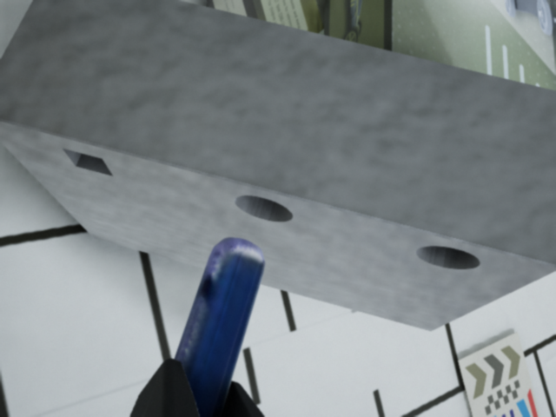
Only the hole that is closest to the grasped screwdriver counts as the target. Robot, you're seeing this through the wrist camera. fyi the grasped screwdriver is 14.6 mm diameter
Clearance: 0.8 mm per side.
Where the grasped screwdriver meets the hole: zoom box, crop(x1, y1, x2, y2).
crop(50, 77, 390, 417)
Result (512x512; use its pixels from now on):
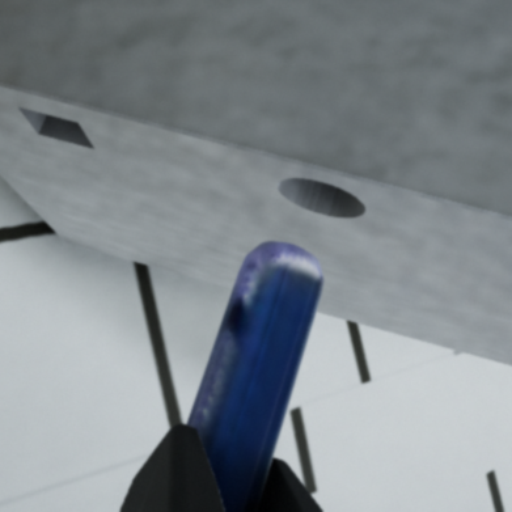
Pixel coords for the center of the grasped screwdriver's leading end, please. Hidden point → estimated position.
[291, 249]
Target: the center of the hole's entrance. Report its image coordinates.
[321, 198]
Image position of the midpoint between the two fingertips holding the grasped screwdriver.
[211, 467]
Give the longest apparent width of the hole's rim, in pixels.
91
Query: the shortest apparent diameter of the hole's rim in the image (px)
31
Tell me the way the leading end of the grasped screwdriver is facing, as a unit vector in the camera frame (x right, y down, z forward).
[0.26, -0.87, 0.42]
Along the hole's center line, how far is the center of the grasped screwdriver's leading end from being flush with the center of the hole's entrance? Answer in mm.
10.5 mm
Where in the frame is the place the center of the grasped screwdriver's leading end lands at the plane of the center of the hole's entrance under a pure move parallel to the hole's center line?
[308, 194]
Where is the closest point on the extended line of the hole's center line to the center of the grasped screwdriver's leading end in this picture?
[304, 253]
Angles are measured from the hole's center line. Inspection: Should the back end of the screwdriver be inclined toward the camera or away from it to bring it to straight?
The back end should be inclined 4° away from the camera.
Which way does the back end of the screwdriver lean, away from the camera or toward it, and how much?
Toward the camera, 4 degrees.
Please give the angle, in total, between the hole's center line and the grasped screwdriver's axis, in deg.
4
